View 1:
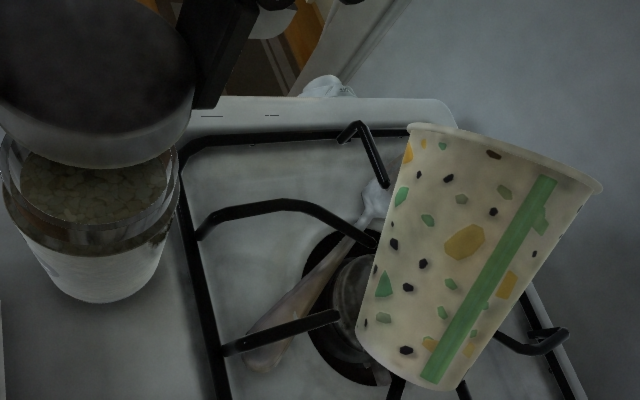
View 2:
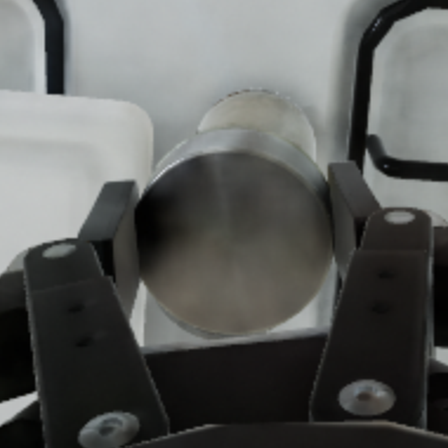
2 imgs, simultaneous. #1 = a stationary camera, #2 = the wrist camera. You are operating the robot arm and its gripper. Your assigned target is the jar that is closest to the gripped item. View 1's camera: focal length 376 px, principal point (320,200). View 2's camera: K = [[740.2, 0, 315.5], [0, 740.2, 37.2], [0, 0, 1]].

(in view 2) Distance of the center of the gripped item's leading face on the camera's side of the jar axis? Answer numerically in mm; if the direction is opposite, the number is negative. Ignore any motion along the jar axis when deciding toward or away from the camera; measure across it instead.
17.2
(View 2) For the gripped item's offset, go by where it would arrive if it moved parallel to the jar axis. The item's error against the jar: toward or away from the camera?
Toward
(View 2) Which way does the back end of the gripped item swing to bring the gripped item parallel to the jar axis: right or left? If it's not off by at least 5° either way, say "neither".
neither
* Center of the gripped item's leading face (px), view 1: (99,92)
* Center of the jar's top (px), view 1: (97,158)
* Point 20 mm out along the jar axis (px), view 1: (92,111)
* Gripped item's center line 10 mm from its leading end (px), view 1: (97,65)
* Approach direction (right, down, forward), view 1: [-0.43, 0.39, 0.81]
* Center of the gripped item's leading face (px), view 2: (239,216)
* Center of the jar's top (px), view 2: (225,272)
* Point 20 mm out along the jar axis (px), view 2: (213,321)
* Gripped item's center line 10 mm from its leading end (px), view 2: (233,236)
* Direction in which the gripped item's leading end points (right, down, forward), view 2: [0.02, -0.20, 0.98]
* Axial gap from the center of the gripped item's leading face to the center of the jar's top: 3.8 mm
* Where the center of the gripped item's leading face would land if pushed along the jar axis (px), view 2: (240,209)
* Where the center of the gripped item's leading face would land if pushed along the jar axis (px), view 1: (100,101)
